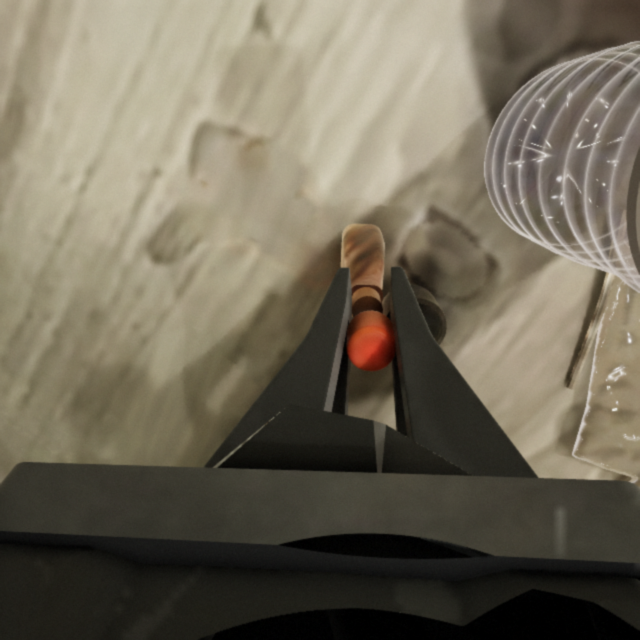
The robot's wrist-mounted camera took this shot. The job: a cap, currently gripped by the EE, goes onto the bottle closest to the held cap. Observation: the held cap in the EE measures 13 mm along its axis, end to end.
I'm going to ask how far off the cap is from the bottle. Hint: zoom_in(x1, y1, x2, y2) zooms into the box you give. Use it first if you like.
zoom_in(330, 270, 430, 370)
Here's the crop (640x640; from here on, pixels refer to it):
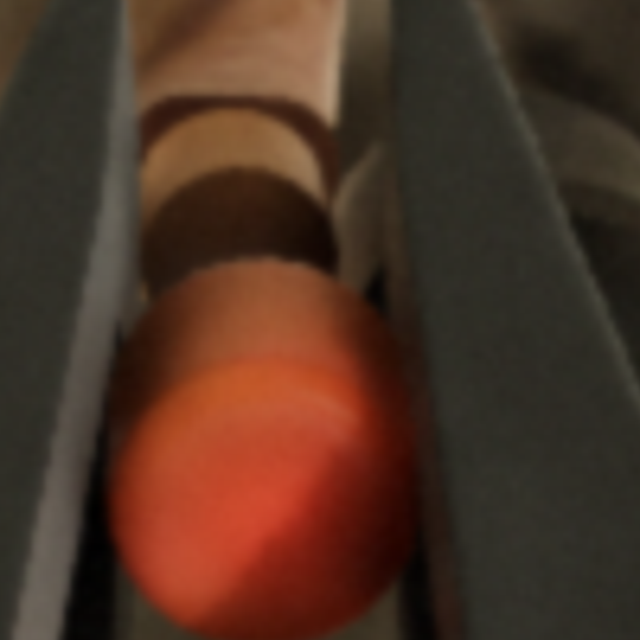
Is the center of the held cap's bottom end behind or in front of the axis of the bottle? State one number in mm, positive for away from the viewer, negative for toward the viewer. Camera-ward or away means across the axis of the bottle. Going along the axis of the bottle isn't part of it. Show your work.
Leading end at (260, 394), bottle at (239, 261)
Gap along the axis ≈ 16.8 mm
Pushed straight on, it lands at (238, 261)
Its miss has a component of 0.3 px toward the viewer
Scale that way ≈ 20.13 px/mm
Offset = 0.3 / 20.13 = 0.0 mm
Answer: 0.0
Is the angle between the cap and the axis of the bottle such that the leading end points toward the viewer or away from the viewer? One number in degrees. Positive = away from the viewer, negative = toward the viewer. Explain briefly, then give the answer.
Leading end at (260, 394)
10 mm back along its center line: (262, 483)
If it were straight, that would be at (276, 489)
The difference has a component of 8.1 px toward the viewer
At about 23.64 px/mm, that's 8.1 / 23.64 = 0.3 mm
Its back end leans asin(0.3 / 10) = 2° that way, so its leading end points away from the viewer
Answer: 2
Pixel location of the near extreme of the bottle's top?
(223, 167)
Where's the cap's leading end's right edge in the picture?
(411, 372)
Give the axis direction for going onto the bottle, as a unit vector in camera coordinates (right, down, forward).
[0.03, -0.35, 0.94]
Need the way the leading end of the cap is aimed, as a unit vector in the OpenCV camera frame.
[0.09, -0.32, 0.94]
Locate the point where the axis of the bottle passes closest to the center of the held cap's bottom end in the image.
(261, 394)
